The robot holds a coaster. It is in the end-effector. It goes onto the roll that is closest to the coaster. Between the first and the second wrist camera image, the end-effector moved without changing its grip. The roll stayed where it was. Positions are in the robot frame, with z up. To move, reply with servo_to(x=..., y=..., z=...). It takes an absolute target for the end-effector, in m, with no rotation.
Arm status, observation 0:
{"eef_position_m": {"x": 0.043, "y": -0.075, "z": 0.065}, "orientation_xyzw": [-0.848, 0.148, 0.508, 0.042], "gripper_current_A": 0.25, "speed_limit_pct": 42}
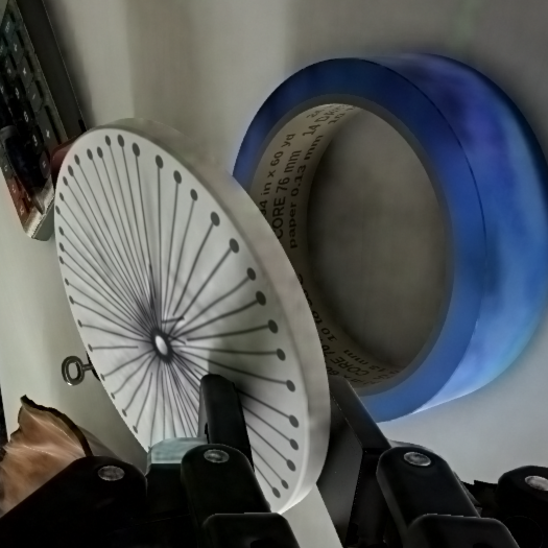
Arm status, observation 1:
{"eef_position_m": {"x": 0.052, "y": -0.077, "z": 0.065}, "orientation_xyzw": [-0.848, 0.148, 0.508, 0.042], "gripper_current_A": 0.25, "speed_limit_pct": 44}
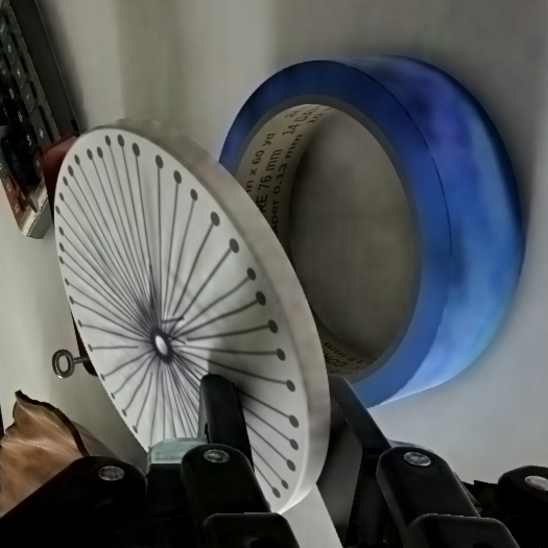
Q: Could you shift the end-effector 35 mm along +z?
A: servo_to(x=0.052, y=-0.077, z=0.100)

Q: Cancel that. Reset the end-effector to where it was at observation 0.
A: servo_to(x=0.043, y=-0.075, z=0.065)
